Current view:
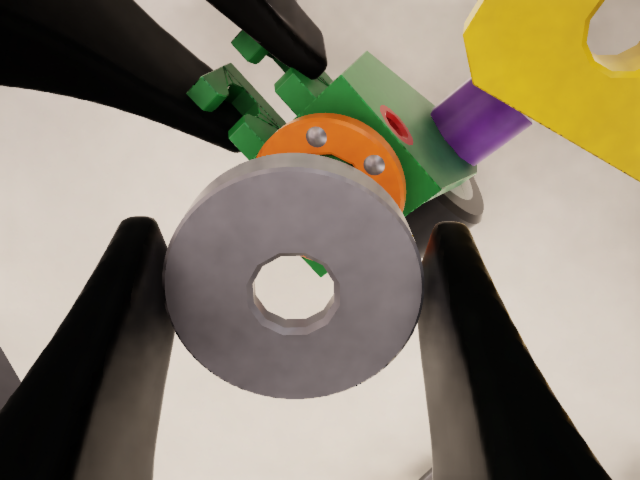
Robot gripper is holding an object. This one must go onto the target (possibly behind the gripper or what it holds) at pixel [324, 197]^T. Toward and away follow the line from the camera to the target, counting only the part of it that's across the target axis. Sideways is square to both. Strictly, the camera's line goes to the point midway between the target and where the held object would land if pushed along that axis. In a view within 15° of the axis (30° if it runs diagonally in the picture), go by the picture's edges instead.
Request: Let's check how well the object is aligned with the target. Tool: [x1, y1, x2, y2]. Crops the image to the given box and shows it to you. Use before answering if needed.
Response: [160, 40, 520, 400]
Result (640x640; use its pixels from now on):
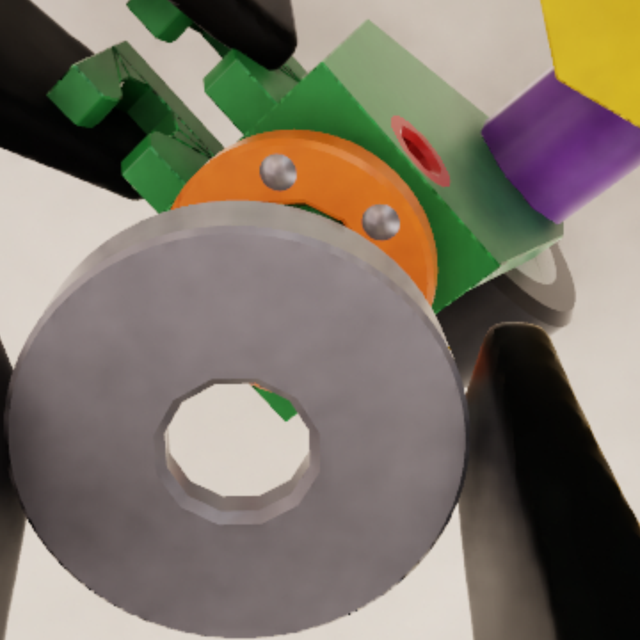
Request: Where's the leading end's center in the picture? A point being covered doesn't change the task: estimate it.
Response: (241, 408)
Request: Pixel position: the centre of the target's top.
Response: (291, 279)
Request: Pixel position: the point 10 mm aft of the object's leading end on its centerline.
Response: (237, 451)
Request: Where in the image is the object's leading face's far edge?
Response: (154, 566)
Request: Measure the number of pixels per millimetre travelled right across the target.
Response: 7.1
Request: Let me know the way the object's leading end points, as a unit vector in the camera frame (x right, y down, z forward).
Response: [0.00, -0.39, 0.92]
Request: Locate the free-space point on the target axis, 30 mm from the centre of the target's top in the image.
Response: (230, 379)
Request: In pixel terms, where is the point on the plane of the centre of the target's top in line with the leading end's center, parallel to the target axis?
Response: (311, 283)
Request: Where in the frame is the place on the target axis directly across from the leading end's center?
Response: (216, 402)
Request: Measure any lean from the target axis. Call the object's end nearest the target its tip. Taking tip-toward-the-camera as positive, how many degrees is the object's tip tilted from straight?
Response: -10.6 degrees
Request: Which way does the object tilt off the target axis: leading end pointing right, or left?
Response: left
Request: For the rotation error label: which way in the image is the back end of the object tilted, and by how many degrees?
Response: Right, 10.3°
